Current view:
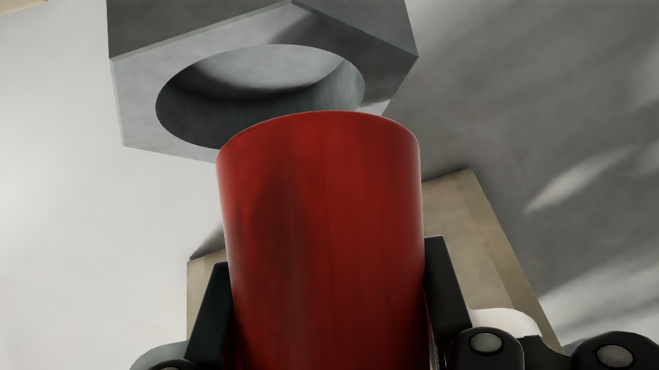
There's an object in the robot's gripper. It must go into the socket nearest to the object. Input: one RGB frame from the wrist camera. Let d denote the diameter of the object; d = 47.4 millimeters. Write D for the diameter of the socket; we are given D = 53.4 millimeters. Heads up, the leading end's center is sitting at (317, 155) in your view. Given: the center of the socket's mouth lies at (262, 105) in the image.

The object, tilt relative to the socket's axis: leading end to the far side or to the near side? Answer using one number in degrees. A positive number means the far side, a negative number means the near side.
0

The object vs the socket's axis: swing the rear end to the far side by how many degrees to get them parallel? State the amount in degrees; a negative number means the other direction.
0

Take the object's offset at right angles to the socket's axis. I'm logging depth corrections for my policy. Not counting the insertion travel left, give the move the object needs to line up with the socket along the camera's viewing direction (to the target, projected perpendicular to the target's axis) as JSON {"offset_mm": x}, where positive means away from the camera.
{"offset_mm": 7.8}

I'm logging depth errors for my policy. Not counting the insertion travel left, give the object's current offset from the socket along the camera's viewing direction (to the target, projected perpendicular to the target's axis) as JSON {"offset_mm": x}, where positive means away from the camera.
{"offset_mm": -7.8}

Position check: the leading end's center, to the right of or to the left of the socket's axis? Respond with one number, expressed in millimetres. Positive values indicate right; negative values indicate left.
+11.3

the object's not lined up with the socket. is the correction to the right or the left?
to the left

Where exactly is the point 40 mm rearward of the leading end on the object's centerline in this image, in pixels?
(333, 327)

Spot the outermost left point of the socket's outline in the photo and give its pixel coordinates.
(159, 121)

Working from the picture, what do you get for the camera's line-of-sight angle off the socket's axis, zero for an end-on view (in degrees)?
61 degrees

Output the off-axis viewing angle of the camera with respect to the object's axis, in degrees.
66 degrees

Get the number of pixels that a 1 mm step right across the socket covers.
3.9

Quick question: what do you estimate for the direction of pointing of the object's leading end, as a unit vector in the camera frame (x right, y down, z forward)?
[-0.09, -0.93, 0.36]

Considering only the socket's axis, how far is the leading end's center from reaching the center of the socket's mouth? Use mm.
19.8 mm

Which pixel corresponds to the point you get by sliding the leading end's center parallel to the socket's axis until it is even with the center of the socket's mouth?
(304, 83)
